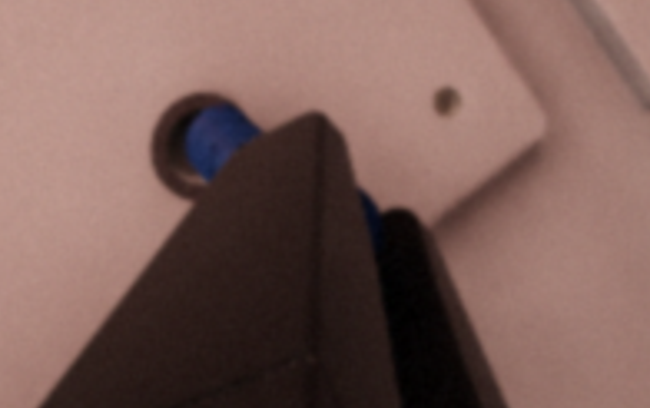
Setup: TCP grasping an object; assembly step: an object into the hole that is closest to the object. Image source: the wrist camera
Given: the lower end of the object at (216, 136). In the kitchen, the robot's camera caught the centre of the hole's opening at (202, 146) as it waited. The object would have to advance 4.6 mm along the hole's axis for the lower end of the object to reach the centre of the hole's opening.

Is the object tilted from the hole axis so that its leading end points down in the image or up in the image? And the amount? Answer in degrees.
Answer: up, 19°
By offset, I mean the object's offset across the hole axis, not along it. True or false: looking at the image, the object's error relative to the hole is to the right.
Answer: True
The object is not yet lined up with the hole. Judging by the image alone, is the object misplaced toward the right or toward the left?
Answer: Toward the right
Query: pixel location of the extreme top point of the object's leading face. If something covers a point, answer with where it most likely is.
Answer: (221, 102)
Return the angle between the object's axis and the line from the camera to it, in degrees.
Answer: 32°
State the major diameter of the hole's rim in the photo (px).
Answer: 77 px
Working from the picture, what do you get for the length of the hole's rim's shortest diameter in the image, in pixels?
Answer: 71 px
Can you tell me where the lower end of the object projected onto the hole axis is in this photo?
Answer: (204, 148)
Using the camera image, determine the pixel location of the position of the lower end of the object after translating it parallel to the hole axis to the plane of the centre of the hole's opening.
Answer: (213, 134)
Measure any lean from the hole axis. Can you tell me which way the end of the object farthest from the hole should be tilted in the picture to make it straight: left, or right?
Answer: Left
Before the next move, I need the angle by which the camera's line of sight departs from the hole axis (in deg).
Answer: 5°
